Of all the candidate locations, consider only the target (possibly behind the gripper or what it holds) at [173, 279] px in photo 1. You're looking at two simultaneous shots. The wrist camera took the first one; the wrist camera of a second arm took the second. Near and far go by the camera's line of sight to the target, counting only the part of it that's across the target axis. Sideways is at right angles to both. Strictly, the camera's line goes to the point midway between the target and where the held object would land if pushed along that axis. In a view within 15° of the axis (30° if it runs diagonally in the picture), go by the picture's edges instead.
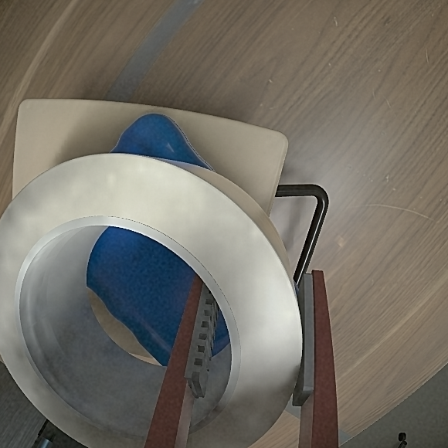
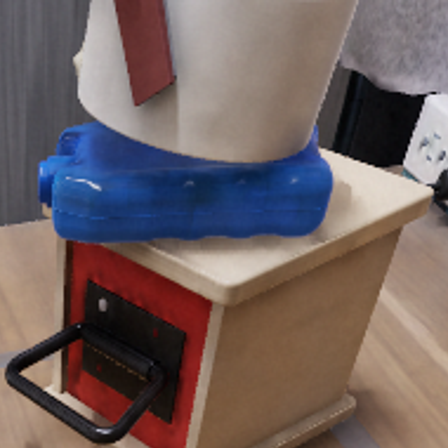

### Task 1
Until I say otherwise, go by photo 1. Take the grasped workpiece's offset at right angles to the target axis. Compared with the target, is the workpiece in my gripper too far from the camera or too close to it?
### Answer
It's too far from the camera.
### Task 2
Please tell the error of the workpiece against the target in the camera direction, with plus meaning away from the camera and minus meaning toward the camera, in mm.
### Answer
+5 mm
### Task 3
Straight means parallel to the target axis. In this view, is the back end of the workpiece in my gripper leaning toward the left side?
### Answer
Yes
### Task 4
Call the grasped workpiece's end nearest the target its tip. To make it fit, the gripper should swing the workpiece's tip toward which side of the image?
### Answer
Left
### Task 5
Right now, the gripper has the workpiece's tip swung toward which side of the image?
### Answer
Right
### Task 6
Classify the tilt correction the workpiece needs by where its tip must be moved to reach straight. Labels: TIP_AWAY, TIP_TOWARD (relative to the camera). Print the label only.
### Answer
TIP_TOWARD
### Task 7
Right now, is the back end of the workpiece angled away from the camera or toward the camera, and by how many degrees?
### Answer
Toward the camera, 3 degrees
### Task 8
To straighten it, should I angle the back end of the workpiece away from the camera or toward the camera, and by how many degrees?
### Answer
Away from the camera, 3 degrees
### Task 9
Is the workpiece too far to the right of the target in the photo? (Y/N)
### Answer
N
